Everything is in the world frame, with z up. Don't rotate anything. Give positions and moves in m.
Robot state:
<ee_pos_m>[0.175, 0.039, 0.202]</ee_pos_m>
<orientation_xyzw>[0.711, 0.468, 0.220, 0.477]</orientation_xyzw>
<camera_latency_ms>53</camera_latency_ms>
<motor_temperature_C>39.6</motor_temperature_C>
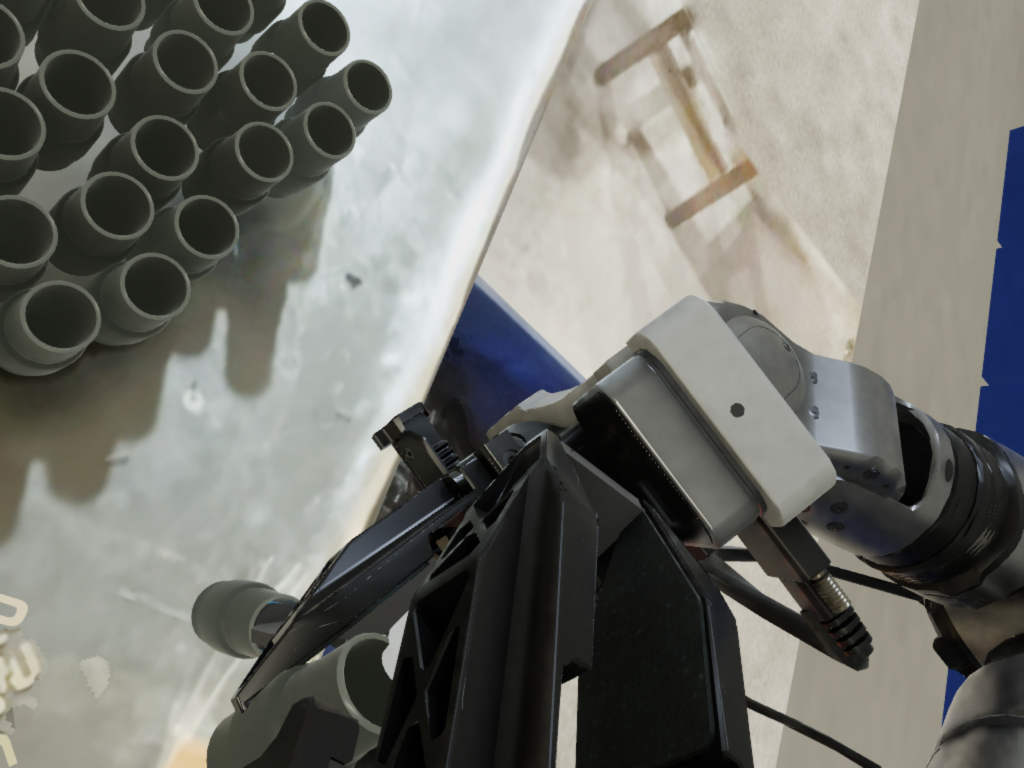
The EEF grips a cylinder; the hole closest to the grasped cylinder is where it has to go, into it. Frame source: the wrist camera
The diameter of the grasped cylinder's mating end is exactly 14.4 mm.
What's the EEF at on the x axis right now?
0.175
